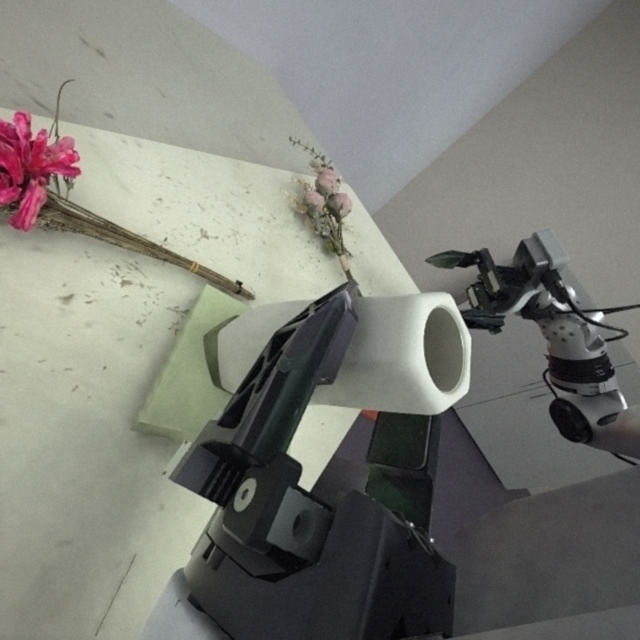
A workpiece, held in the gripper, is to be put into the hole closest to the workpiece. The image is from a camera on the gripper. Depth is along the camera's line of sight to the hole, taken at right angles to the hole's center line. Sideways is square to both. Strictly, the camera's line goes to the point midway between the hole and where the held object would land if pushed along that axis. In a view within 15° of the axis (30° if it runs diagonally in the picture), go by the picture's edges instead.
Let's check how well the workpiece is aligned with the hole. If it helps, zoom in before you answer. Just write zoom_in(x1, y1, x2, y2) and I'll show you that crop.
zoom_in(100, 70, 480, 450)
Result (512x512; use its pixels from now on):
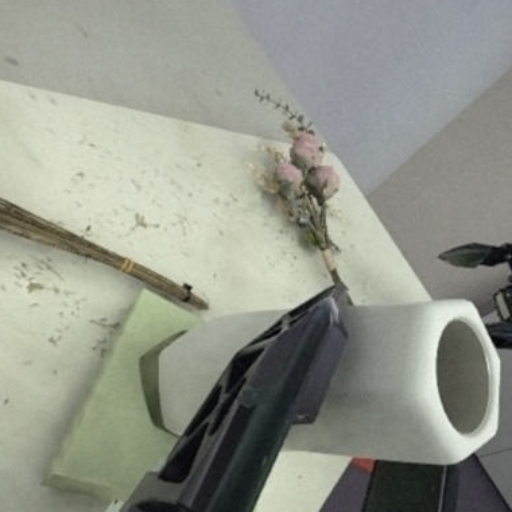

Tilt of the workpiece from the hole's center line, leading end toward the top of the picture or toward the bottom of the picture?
Up

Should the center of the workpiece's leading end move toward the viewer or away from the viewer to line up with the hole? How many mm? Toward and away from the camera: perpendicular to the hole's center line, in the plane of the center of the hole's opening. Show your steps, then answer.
Leading end at [219, 383], hole at [199, 385]
Gap along the axis ≈ 19.8 mm
Pushed straight in, it lands at [201, 395]
Its miss has a component of 4.1 px toward the viewer
Scale that way ≈ 1.38 px/mm
Offset = 4.1 / 1.38 = 3.0 mm
So: Away, 3.0 mm

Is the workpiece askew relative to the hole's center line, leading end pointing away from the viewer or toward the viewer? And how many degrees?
Away, 17 degrees

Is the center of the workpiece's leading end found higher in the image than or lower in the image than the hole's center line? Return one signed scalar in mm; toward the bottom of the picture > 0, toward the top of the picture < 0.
6.0

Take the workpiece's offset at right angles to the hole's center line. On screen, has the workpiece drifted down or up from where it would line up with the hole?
Down
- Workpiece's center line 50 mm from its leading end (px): [268, 381]
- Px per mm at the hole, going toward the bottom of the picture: 1.6
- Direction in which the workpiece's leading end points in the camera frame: [-0.62, 0.11, 0.77]
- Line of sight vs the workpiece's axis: 27 degrees
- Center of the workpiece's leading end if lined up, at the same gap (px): [216, 372]
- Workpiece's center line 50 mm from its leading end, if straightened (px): [273, 344]
